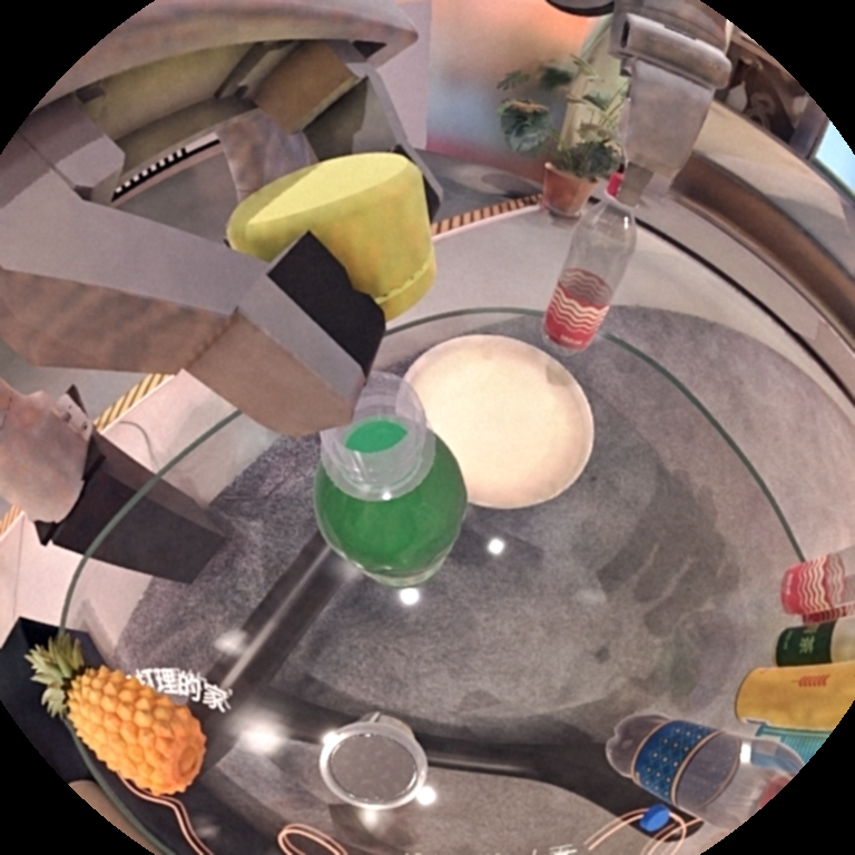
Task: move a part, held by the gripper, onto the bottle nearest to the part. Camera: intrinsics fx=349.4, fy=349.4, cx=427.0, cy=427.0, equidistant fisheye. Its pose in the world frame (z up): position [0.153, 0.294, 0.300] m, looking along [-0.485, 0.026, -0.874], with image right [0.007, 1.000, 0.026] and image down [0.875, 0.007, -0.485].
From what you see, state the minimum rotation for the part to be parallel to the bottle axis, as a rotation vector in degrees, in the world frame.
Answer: [-8, 3, 0]

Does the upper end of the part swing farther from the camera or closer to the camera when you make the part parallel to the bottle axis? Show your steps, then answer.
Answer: If it were straight, the part would be seen about 54° from end-on
It's seen about 59° from end-on
Its upper end leans 59 - 54 = 5° farther from the camera, so its leading end points closer to the camera
Answer: closer

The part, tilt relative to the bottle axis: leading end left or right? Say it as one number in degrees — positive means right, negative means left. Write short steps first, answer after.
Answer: Leading end at x=348, y=280
10 mm back along its center line: x=332, y=231
If it were straight, that would be at x=340, y=232
The difference has a component of 7.8 px left
At about 6.31 px/mm, that's 7.8 / 6.31 = 1.2 mm
Its upper end leans asin(1.2 / 10) = 7° that way, so its leading end points right
Answer: 7

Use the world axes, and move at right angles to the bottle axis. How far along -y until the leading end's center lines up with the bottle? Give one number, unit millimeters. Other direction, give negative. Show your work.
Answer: Move right ≈ -0.6 mm, along [-0.25, 0.97, 0.00]
Move farther from the camera ≈ -6.6 mm, along [-0.97, -0.25, 0.00]
y: -0.6 × 0.97 + -6.6 × -0.25 = 1.1 mm
Answer: -1.1

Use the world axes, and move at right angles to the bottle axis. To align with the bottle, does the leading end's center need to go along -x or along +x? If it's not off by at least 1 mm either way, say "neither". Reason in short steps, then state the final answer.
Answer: Move right ≈ -0.6 mm, along [-0.25, 0.97, 0.00]
Move farther from the camera ≈ -6.6 mm, along [-0.97, -0.25, 0.00]
x: -0.6 × -0.25 + -6.6 × -0.97 = 6.6 mm
Answer: +x

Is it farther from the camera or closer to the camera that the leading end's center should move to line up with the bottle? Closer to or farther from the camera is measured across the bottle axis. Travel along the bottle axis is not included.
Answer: closer

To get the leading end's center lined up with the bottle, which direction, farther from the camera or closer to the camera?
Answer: closer

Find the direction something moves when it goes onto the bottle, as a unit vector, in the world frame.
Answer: [0.00, 0.00, -1.00]

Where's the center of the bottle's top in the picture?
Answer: x=370, y=411

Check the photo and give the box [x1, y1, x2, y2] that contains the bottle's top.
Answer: [319, 370, 422, 459]

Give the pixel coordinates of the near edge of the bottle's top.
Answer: x=380, y=459

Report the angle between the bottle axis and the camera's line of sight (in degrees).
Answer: 32°

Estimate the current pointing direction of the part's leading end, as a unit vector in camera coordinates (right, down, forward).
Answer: [0.12, 0.53, 0.84]

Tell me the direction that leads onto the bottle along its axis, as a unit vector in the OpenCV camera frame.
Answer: [-0.03, 0.48, 0.87]

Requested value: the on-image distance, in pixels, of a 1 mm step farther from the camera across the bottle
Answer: 3.5

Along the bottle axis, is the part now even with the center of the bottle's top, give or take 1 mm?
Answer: no

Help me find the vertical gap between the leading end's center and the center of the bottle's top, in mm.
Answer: 33.8 mm

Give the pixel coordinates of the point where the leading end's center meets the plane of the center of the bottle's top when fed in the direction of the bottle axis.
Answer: x=368, y=389

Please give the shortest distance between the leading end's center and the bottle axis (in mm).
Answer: 6.6 mm
